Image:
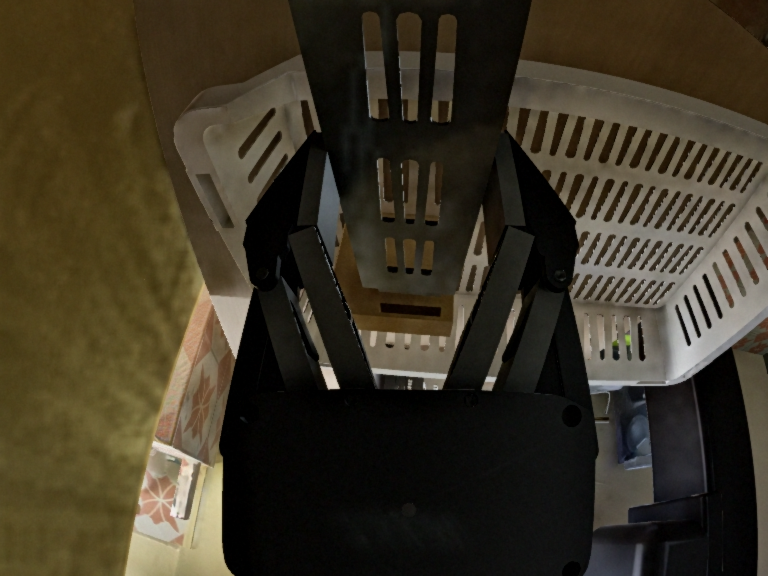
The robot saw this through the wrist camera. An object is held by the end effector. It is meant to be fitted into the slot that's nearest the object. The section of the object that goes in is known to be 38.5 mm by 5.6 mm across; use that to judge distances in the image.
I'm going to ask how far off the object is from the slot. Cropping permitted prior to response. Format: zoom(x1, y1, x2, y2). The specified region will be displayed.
zoom(240, 70, 570, 400)
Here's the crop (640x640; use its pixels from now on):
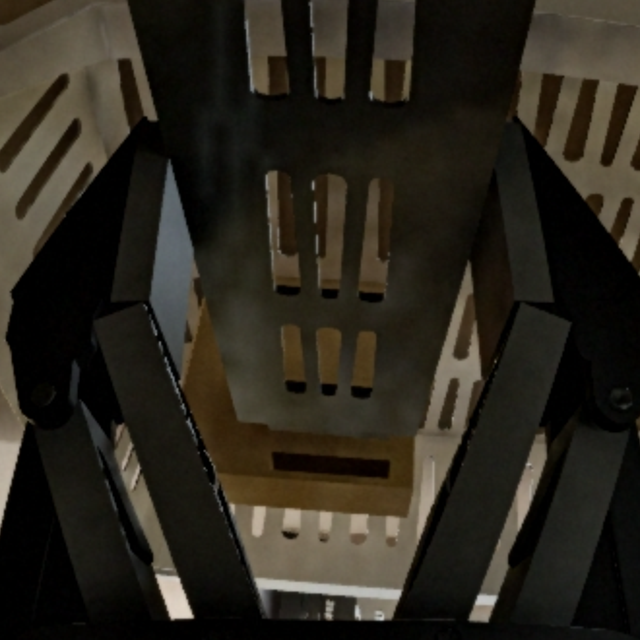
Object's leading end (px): x=329, y=426
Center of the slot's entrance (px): x=330, y=465
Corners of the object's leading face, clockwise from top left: x=270, y=413, x=390, y=423, x=389, y=440, x=268, y=429
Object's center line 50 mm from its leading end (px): x=330, y=355
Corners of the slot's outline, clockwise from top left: x=271, y=451, x=390, y=460, x=389, y=478, x=269, y=469
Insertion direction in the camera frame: [0.05, 0.55, 0.84]
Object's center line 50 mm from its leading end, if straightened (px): x=330, y=323

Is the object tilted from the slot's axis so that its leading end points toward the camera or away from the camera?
Away

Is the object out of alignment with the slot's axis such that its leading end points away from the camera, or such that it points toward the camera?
Away

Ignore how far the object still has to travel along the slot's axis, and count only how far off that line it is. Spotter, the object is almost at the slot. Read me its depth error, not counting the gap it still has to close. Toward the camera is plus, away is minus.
-5.0 mm

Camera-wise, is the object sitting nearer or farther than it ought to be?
farther
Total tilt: 11°
